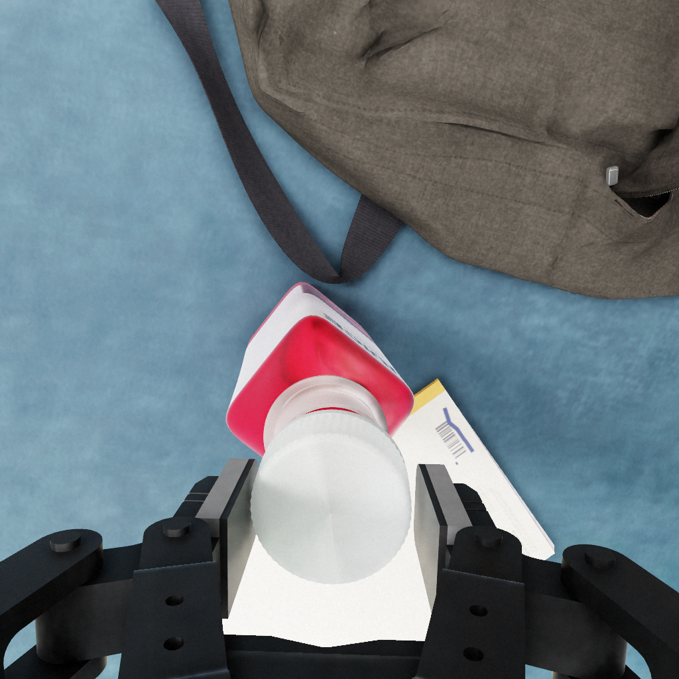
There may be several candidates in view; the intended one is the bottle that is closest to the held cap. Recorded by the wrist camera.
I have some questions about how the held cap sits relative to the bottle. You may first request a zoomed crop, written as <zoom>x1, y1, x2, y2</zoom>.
<zoom>190, 350, 430, 590</zoom>
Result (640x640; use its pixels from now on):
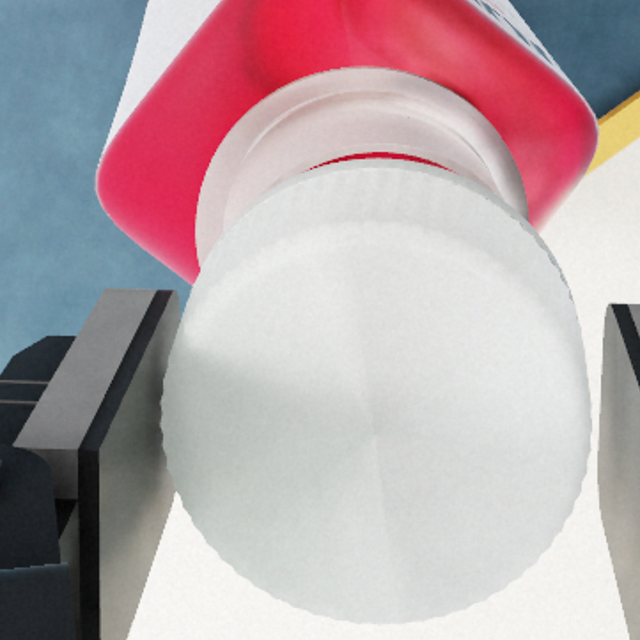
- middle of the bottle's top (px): x=377, y=294
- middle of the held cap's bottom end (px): x=383, y=347
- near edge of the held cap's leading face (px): x=342, y=159
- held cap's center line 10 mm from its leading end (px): x=380, y=391
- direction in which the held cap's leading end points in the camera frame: [0.02, -0.19, 0.98]
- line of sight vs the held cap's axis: 24 deg
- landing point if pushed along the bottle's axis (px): x=375, y=309
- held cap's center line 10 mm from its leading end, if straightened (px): x=392, y=391
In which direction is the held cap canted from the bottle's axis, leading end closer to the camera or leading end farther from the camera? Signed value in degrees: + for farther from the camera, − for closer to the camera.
2
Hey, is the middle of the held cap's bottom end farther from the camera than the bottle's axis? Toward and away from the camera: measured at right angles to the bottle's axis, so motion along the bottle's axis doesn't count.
yes
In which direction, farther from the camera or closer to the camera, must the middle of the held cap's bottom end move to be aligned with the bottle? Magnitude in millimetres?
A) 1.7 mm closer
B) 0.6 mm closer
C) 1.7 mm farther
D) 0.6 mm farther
A
